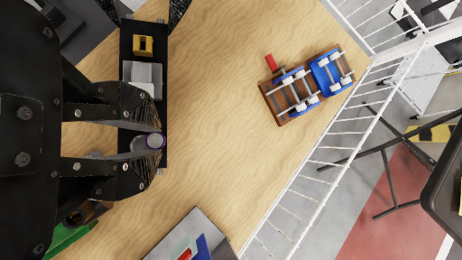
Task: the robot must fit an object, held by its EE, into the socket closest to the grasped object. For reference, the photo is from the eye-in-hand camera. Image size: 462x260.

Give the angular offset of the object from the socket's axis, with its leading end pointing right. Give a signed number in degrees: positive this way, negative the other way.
0
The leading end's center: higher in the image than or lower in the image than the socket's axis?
Higher
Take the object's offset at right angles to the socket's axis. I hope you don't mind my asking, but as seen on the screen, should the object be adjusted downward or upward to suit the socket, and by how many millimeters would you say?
Downward, 5.6 mm
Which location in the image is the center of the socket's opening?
(141, 146)
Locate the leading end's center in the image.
(156, 140)
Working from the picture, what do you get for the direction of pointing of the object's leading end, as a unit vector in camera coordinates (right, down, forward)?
[-0.27, 0.06, 0.96]
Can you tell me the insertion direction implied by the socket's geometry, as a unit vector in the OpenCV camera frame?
[-0.26, 0.04, 0.97]
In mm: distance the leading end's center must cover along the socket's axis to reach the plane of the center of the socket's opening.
Hard to tell when looking along the axis: probably 0 to 11 mm. A look from the side would settle it.
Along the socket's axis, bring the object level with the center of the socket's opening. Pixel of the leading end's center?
(156, 140)
